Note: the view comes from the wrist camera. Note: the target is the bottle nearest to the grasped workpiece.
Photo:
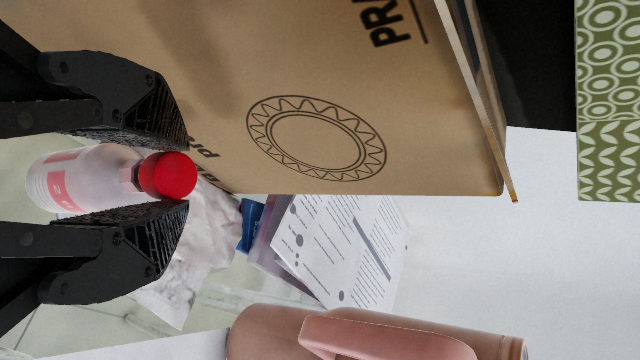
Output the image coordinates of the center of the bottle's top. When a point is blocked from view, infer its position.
[147, 175]
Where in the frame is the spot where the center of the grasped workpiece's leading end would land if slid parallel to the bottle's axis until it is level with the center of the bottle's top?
[141, 177]
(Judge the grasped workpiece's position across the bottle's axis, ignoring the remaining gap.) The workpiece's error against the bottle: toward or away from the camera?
Toward
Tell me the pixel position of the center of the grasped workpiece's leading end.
[161, 175]
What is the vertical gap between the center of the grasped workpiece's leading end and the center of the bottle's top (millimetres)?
17.1 mm
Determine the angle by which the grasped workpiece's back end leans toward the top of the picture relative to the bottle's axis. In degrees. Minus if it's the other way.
-1
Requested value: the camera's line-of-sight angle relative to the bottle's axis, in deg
32°
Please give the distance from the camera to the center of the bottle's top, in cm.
22.3 cm
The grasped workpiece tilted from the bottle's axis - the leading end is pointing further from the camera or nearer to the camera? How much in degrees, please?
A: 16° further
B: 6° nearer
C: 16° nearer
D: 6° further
D
